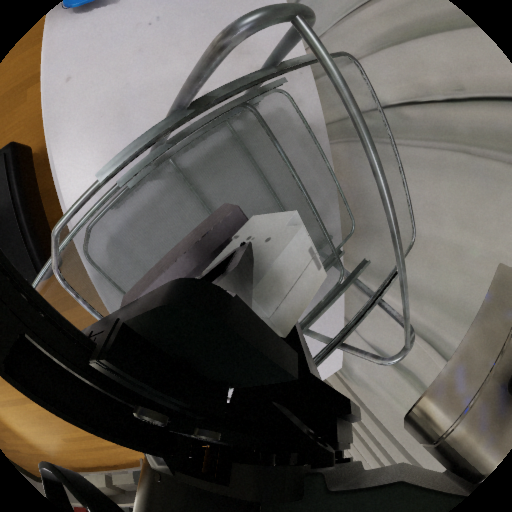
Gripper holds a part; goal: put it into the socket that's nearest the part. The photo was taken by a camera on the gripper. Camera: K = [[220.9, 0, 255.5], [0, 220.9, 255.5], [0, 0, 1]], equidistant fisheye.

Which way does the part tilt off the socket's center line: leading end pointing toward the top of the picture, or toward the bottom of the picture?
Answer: Down
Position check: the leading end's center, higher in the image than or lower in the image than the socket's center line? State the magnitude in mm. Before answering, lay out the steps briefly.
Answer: Leading end at (232, 271), socket at (204, 294)
Gap along the axis ≈ 10.8 mm
Pushed straight in, it lands at (227, 266)
Its miss has a component of 24.2 px toward the top of the picture
Scale that way ≈ 1.37 px/mm
Offset = 24.2 / 1.37 = 17.7 mm
=> 17.7 mm higher
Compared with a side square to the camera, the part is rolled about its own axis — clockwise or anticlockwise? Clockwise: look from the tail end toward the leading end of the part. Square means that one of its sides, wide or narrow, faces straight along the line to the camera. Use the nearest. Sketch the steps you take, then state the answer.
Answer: Across its leading end, its midline runs from (196, 313) to (266, 234)
Square to the camera, that would run from (214, 322) to (251, 221)
So it's rolled about 24° clockwise
=> Clockwise
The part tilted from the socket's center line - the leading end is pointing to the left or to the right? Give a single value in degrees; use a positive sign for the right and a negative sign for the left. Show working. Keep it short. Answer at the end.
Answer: Leading end at (232, 271)
50 mm back along its center line: (288, 291)
If it were straight, that would be at (270, 311)
The difference has a component of 19.5 px to the right
At about 2.07 px/mm, that's 19.5 / 2.07 = 9.4 mm
Its tail end leans asin(9.4 / 50) = 11° that way, so its leading end points to the left
=> -11
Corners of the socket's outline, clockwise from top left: (146, 312), (229, 236), (260, 275), (185, 342)
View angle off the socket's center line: 29°
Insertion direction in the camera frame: [-0.41, -0.28, 0.87]
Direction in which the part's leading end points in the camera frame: [-0.57, -0.12, 0.81]
